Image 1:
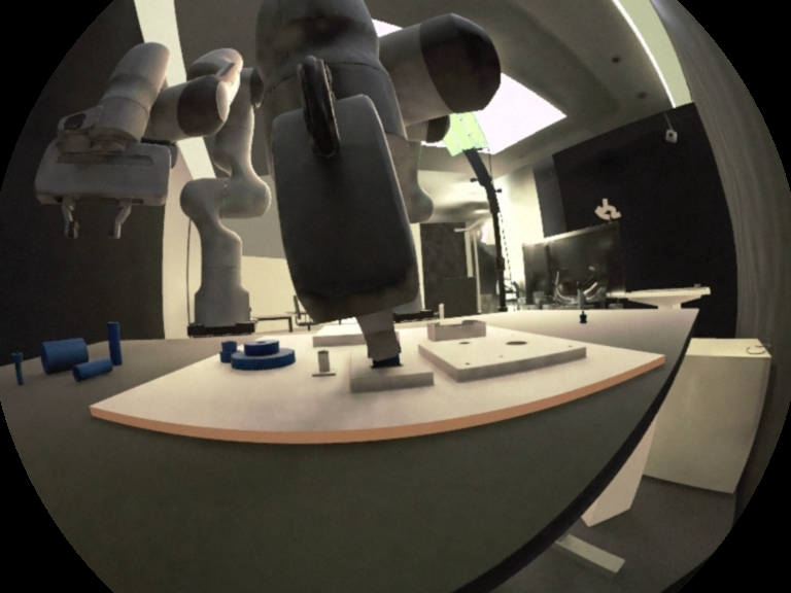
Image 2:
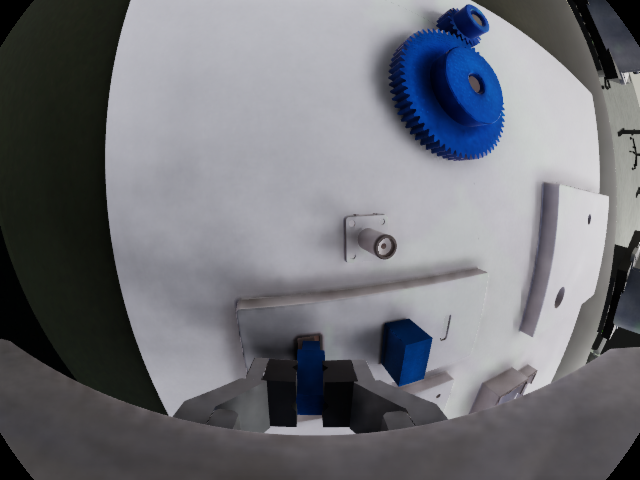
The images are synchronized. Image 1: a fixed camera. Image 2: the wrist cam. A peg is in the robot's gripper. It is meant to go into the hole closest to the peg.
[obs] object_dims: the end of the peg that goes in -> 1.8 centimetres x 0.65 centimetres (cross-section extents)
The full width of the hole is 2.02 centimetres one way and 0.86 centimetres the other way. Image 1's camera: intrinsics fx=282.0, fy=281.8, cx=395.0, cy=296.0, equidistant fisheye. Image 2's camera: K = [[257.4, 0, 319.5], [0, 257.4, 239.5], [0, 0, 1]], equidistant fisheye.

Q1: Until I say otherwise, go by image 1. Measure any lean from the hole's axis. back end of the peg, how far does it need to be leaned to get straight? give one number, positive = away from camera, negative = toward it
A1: +11°

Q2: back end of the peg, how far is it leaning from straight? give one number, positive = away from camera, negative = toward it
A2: -11°

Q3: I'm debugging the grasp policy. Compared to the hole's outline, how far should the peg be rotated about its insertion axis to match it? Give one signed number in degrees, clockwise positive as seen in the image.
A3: -3°

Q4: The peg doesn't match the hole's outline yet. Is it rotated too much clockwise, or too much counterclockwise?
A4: It's rotated too much clockwise.

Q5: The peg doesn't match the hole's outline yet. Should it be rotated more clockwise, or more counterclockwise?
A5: It should be rotated more counterclockwise.
